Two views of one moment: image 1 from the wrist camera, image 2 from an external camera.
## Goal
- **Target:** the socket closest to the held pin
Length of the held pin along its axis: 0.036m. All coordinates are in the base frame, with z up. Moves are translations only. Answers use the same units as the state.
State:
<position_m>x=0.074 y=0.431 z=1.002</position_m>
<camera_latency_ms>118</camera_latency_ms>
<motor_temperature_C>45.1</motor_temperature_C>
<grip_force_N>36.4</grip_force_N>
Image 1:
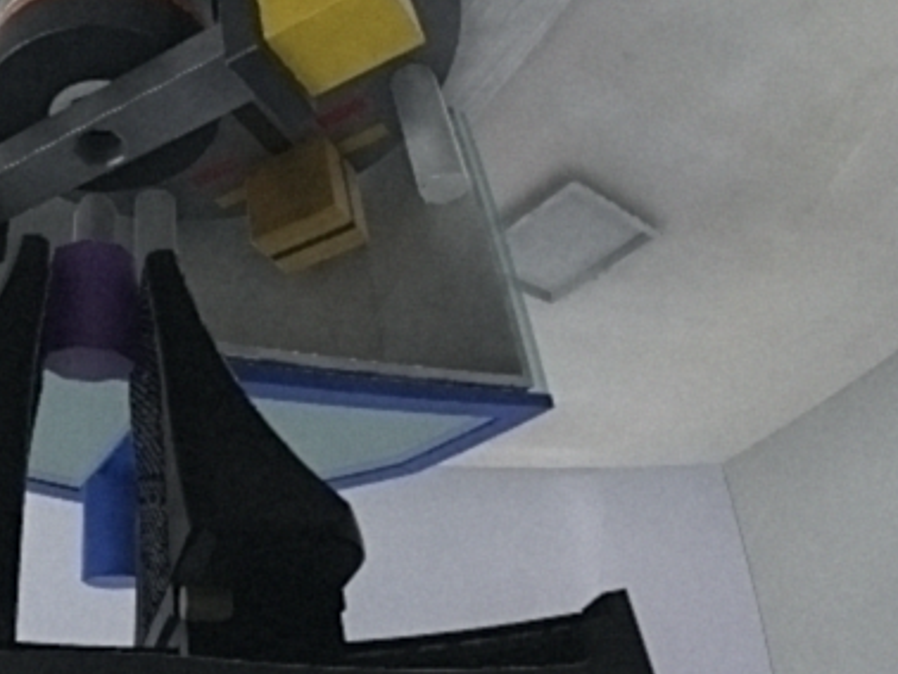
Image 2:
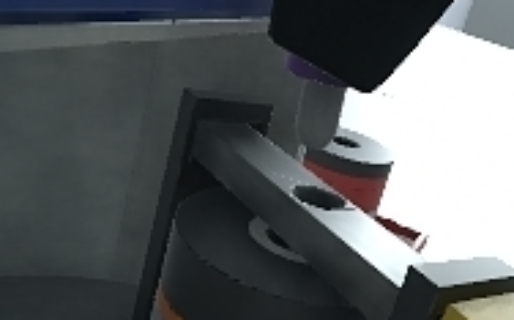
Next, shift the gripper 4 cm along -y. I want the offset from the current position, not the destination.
x=0.000 y=-0.040 z=0.000

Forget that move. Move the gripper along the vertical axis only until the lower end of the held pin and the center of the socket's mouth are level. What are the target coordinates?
x=0.074 y=0.431 z=0.992
